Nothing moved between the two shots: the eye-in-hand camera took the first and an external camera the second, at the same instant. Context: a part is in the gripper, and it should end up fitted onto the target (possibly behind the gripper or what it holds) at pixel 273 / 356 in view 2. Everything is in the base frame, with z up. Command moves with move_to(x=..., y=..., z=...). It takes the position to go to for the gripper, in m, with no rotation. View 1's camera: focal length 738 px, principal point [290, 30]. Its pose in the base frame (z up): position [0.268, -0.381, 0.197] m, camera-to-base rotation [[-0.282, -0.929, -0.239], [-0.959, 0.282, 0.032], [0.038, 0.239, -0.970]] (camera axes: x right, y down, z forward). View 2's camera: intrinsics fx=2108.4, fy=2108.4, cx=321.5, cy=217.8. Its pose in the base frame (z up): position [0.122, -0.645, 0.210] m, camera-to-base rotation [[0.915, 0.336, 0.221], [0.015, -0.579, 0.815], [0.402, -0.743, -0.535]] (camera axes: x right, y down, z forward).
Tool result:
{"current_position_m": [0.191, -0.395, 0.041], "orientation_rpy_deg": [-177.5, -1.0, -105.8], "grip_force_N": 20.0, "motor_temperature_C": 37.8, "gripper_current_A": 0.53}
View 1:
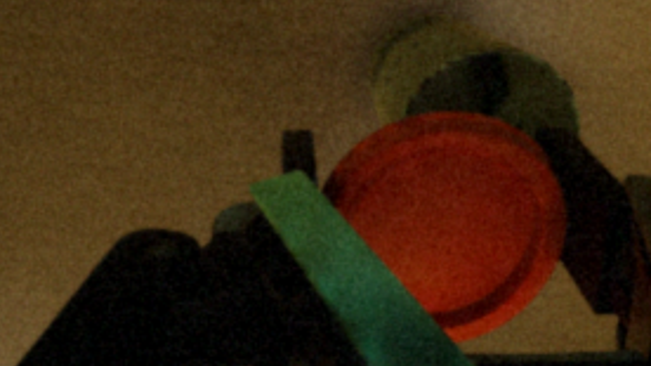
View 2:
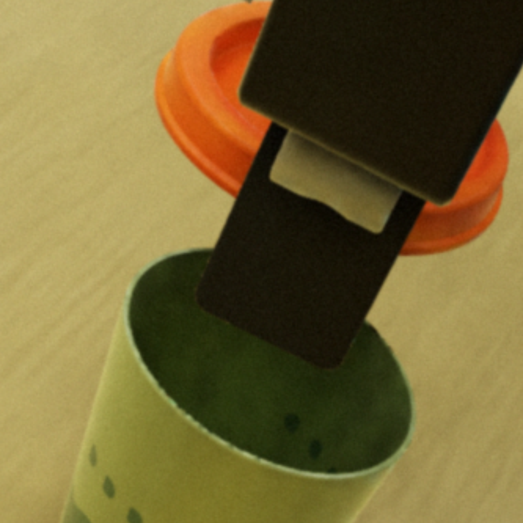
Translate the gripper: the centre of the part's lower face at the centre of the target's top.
move_to(x=0.194, y=-0.414, z=0.016)

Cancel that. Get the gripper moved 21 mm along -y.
move_to(x=0.191, y=-0.416, z=0.041)
